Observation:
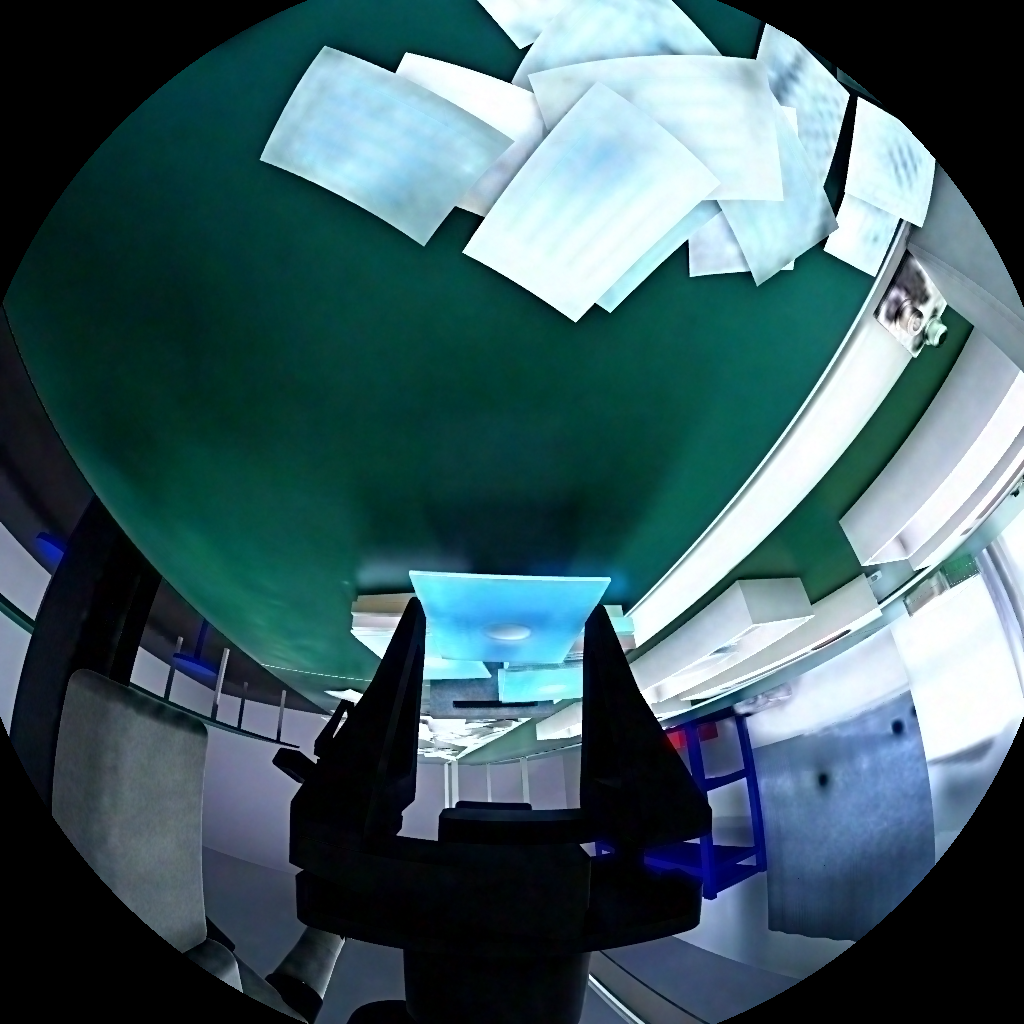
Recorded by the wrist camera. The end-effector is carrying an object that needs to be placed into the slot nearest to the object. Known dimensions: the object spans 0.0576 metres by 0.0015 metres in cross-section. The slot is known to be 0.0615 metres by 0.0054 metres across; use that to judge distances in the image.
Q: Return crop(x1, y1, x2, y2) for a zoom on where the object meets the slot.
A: crop(400, 570, 620, 790)
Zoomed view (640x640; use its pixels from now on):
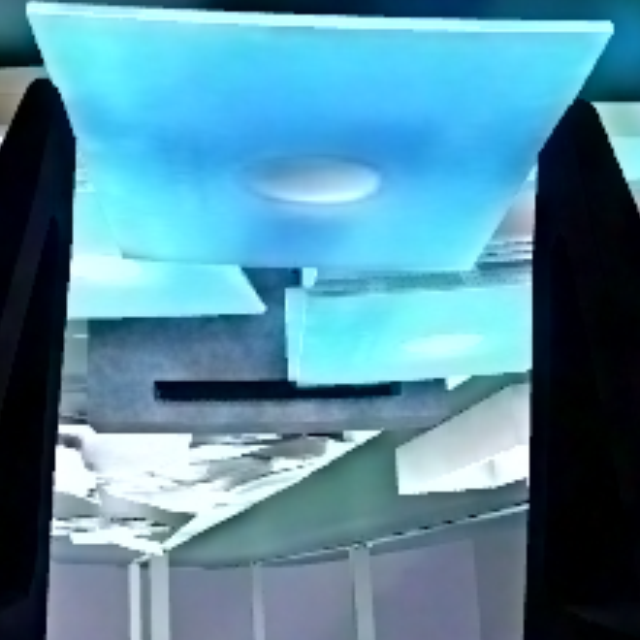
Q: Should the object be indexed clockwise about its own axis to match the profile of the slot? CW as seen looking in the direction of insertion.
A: No
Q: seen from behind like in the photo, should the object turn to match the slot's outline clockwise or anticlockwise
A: anticlockwise
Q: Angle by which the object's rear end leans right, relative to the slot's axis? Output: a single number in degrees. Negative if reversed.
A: -2
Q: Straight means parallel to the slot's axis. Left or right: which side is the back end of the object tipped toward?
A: Left
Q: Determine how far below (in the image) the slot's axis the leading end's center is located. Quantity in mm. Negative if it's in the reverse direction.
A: -3.2
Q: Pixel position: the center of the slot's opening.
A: x=277, y=390
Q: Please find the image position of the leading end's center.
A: x=297, y=264
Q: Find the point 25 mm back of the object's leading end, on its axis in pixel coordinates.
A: x=301, y=218
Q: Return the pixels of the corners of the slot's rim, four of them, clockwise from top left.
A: x=153, y=380, x=399, y=375, x=401, y=395, x=153, y=400
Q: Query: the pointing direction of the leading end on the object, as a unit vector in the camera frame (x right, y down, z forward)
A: [-0.05, 0.62, 0.79]
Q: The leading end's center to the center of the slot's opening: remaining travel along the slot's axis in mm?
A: Can't tell exactly when looking along the axis: about 91 to 120 mm. A look from the side would help.
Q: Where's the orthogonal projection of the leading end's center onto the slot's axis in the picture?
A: x=306, y=283
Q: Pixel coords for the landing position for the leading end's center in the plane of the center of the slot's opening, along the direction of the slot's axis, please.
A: x=271, y=377
